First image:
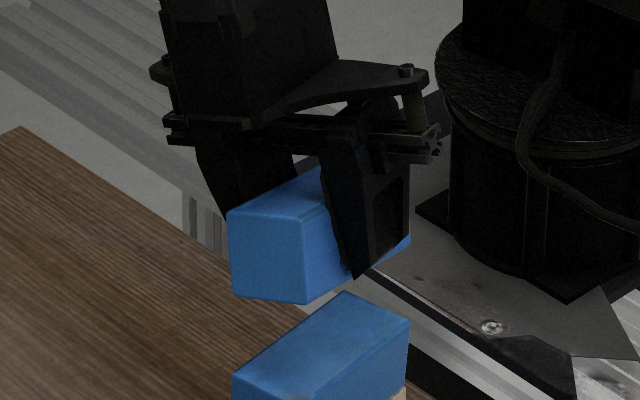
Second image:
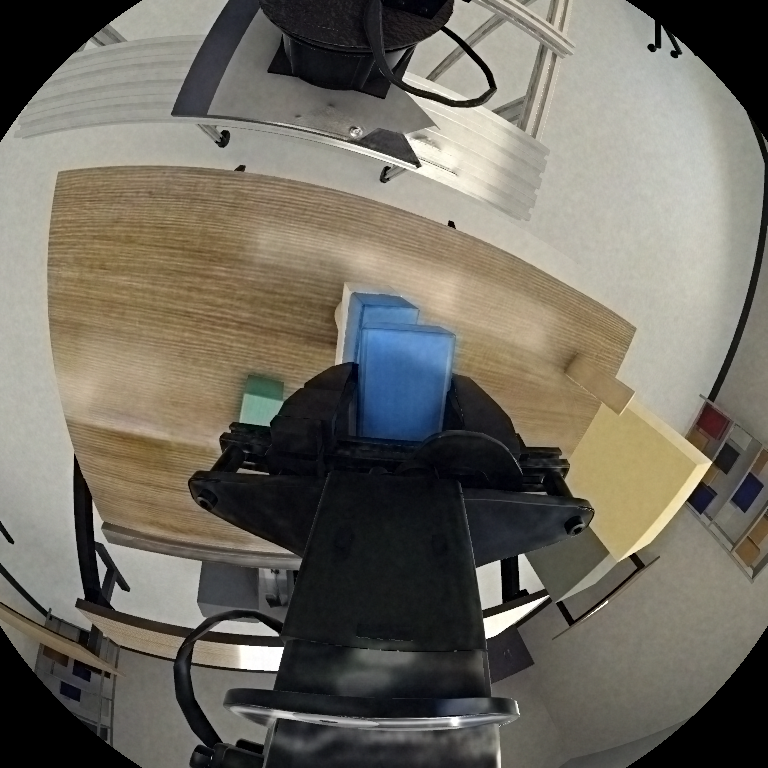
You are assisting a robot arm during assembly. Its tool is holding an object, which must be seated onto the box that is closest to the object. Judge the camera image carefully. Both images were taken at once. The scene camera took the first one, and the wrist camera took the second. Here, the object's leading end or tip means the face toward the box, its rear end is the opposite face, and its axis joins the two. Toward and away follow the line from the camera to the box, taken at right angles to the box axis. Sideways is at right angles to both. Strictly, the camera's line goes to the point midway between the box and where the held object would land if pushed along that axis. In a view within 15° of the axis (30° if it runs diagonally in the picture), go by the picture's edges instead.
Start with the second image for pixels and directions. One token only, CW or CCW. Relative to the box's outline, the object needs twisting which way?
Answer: CW

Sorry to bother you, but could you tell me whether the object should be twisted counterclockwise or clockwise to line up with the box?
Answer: Clockwise

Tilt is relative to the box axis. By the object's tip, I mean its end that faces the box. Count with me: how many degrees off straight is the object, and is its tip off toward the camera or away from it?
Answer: 18.2 degrees, away from the camera.

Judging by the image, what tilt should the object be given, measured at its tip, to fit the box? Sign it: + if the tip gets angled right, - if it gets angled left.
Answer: -8.3°

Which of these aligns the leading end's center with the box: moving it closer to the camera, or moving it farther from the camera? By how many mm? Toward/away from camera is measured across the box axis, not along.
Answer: 0.2 mm closer
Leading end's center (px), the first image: (323, 271)
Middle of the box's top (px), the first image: (322, 345)
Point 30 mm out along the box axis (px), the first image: (324, 274)
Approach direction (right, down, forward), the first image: [-0.02, 0.81, 0.58]
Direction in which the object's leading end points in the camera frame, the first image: [0.11, 0.95, 0.29]
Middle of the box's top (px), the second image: (381, 363)
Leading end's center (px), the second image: (398, 395)
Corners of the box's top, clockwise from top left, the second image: (361, 302), (421, 309), (398, 414), (346, 413)
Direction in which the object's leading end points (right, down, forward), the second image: [0.04, -0.28, 0.96]
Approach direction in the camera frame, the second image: [-0.23, -0.47, 0.85]
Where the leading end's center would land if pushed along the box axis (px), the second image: (381, 364)
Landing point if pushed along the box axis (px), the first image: (321, 346)

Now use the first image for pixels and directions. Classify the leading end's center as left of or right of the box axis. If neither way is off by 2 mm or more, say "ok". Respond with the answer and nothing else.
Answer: ok
